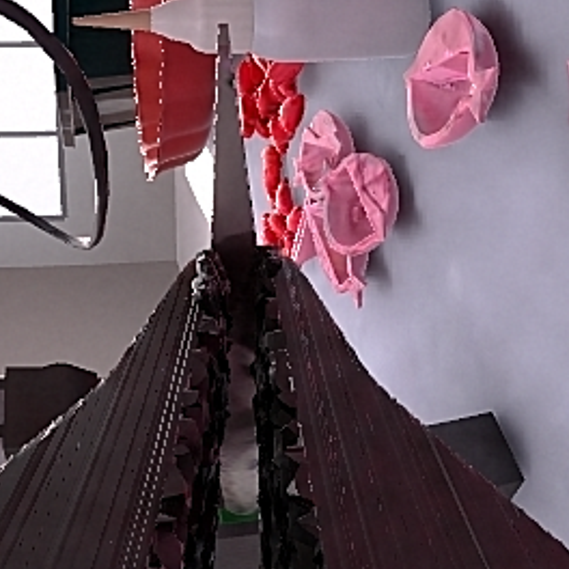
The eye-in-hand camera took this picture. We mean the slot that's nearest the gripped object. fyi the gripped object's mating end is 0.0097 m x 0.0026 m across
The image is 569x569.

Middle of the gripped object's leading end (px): (246, 510)
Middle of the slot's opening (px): (246, 513)
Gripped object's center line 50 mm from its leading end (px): (241, 396)
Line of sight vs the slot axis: 27°
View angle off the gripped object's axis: 22°
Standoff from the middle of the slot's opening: 2 mm
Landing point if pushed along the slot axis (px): (246, 513)

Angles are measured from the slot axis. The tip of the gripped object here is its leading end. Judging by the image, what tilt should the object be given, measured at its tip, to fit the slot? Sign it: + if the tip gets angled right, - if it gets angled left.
-5°

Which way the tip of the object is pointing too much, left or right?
It points too much to the right.

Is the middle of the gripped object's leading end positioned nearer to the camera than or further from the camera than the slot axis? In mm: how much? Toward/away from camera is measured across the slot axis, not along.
0 mm

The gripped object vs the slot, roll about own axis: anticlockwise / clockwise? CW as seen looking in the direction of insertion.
Clockwise

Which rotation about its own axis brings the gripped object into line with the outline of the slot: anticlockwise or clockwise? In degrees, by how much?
Anticlockwise, 9°

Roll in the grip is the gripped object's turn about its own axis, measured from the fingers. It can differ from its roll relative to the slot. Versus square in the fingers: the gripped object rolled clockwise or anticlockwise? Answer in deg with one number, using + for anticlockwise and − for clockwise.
2

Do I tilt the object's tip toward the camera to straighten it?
Yes.

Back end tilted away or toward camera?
toward
